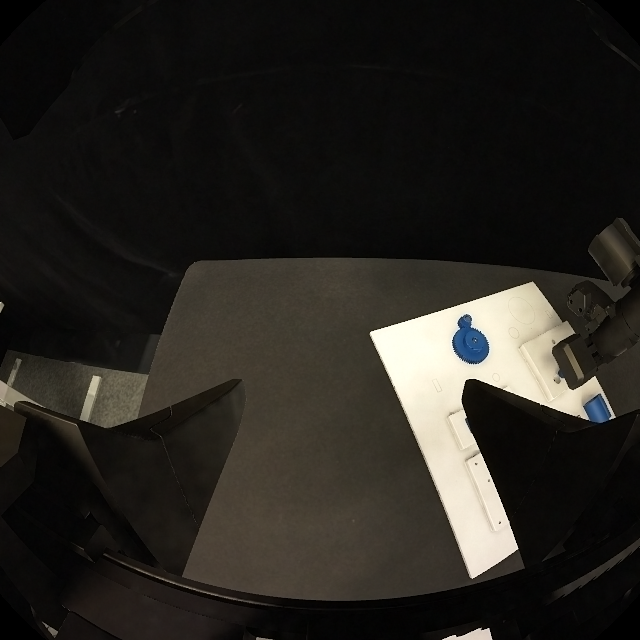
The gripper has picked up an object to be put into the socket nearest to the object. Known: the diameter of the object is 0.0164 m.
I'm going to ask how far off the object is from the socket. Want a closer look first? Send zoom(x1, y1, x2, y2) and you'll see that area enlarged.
zoom(520, 330, 620, 430)
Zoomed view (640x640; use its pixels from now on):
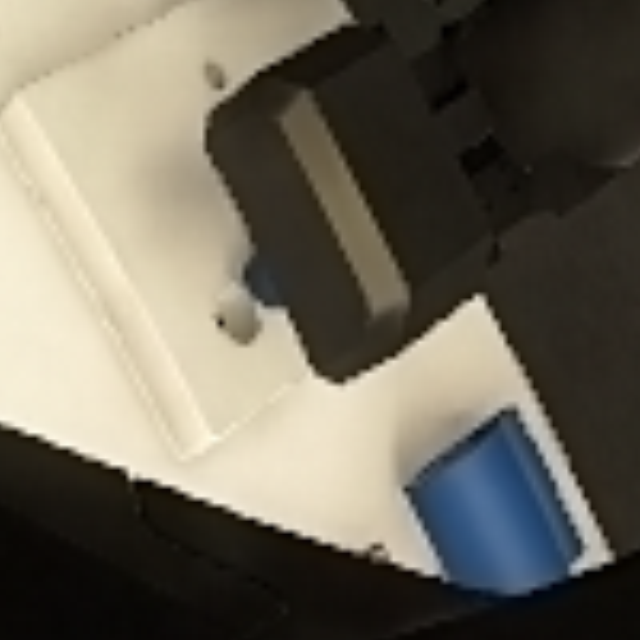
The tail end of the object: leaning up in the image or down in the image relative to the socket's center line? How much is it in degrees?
Hard to tell from this view: somewhere between 30° up and 3° down. A closer look or another angle would help.
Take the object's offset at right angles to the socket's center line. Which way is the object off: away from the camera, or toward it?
away
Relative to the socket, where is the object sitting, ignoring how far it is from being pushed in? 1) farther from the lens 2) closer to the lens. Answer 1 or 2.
1
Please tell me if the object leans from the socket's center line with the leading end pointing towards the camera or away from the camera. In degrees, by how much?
Unclear from this view: somewhere between 22° towards and 11° away. I'd look again from closer, or from another side.
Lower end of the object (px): (266, 283)
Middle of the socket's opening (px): (237, 313)
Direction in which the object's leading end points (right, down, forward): [0.10, 0.65, 0.76]
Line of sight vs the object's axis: 48°
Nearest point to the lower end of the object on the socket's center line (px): (248, 306)
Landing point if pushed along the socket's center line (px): (255, 291)
